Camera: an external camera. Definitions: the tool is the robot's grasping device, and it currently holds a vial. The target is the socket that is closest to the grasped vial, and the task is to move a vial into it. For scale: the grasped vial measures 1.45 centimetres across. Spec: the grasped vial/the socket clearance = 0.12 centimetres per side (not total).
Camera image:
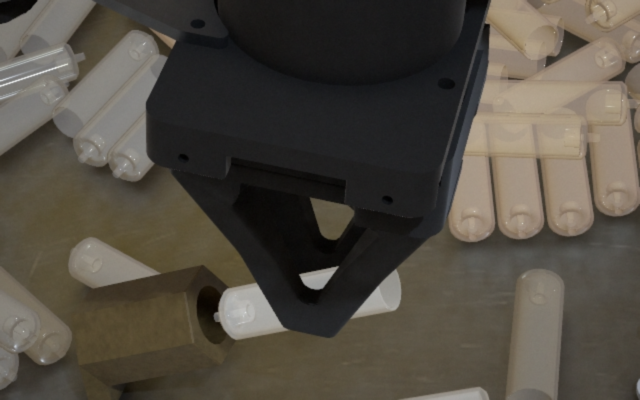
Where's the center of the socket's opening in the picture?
[212, 314]

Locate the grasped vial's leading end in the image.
[216, 317]

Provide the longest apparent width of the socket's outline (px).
59 px

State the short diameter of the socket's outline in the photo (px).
30 px

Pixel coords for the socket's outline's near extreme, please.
[197, 317]

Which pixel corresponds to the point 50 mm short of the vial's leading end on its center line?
[376, 286]

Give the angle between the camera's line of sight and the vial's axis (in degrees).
59.1 degrees

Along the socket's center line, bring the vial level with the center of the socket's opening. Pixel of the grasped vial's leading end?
[201, 320]

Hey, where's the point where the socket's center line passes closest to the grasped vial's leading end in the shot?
[227, 311]

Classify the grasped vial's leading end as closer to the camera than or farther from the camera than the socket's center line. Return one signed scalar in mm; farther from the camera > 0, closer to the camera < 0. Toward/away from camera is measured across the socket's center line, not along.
-6.7

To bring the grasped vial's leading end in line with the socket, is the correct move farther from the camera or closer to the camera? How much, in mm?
farther, 6.7 mm

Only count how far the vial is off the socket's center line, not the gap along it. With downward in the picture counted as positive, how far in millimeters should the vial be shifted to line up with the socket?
-0.9 mm

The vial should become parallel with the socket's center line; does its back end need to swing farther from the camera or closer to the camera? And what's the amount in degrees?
farther, 0.4 degrees
